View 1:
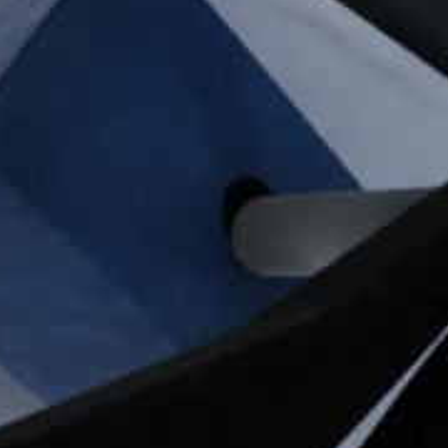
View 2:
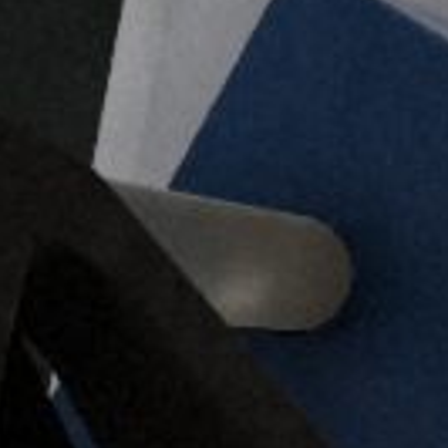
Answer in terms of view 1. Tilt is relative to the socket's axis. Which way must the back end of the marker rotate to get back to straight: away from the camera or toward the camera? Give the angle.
Away from the camera, 6.9°
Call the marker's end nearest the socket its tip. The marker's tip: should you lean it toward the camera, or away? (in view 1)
toward
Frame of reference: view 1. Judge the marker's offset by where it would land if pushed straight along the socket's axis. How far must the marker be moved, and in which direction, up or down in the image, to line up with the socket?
2.3 mm up
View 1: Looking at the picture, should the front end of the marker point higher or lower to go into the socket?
lower
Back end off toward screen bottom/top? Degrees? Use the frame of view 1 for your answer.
Toward screen bottom, 6.8°
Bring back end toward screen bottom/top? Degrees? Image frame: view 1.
Toward screen top, 6.8°
